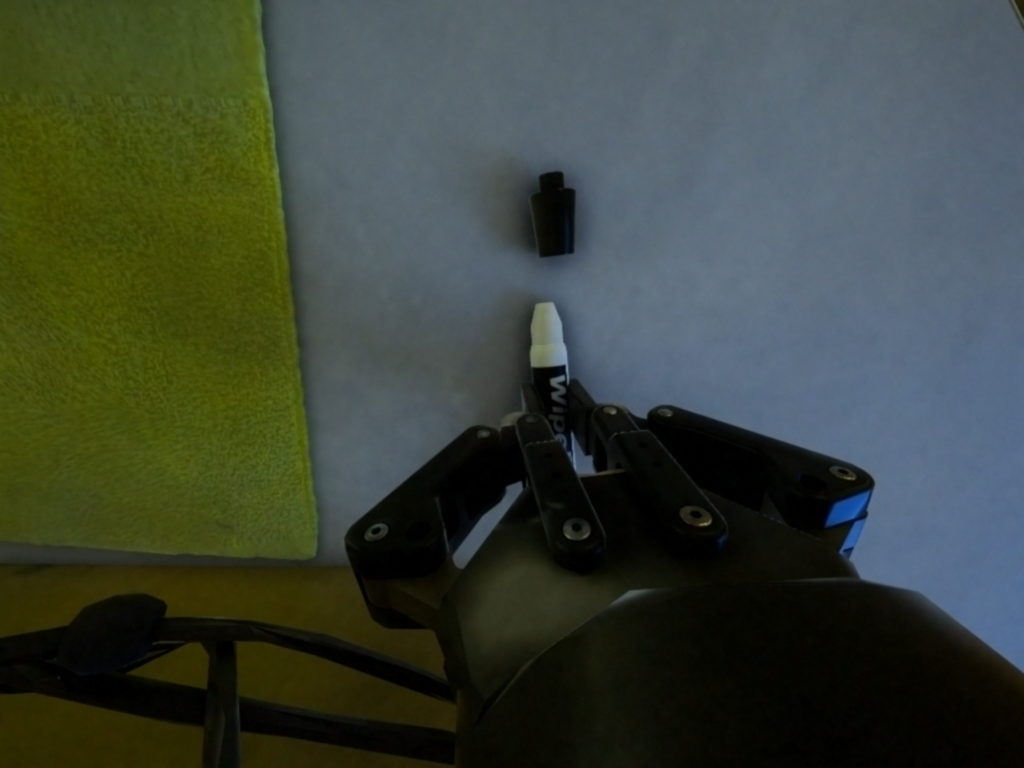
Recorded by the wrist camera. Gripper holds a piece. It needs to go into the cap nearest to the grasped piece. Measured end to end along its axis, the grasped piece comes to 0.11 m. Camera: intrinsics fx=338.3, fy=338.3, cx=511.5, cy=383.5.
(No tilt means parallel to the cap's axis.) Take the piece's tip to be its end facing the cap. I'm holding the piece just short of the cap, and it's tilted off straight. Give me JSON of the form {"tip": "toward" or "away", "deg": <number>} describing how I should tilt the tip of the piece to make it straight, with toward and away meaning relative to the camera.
{"tip": "toward", "deg": 12}
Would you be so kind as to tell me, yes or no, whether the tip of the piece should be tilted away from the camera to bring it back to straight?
No
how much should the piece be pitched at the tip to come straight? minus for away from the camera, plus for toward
+12°
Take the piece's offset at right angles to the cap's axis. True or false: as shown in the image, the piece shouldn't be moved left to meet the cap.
True
